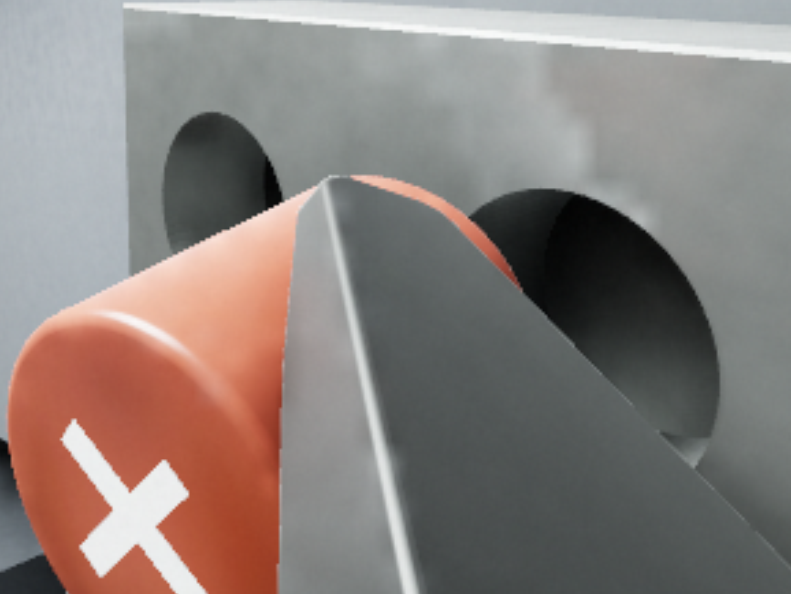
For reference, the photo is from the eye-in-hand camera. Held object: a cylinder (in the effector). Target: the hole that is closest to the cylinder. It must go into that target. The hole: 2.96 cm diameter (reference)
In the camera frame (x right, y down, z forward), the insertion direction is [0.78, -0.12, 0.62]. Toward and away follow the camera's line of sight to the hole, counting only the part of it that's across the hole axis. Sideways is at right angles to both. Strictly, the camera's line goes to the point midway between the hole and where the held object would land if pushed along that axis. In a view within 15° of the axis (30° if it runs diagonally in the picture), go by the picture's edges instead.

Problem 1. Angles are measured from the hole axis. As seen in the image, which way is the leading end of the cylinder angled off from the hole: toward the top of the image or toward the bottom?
top
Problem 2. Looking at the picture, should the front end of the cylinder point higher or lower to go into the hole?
lower
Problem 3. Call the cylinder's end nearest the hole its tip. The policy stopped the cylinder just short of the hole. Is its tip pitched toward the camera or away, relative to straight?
Its tip is pitched away from the camera.
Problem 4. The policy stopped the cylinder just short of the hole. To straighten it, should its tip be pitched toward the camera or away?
Its tip should be pitched toward the camera.
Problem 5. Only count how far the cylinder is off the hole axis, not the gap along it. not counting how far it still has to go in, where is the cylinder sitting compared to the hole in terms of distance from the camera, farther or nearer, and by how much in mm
farther, 7 mm
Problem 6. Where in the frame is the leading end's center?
[390, 320]
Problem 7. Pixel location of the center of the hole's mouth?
[556, 346]
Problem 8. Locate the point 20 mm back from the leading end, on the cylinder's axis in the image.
[254, 420]
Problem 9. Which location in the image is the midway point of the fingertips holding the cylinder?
[268, 324]
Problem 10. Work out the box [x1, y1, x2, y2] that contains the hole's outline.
[433, 188, 720, 507]
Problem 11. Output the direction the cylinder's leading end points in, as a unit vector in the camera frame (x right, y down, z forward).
[0.61, -0.24, 0.76]
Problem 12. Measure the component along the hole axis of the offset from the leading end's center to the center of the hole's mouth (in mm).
11
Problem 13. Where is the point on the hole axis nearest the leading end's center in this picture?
[478, 380]
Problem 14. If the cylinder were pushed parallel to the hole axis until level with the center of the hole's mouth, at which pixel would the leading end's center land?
[468, 294]
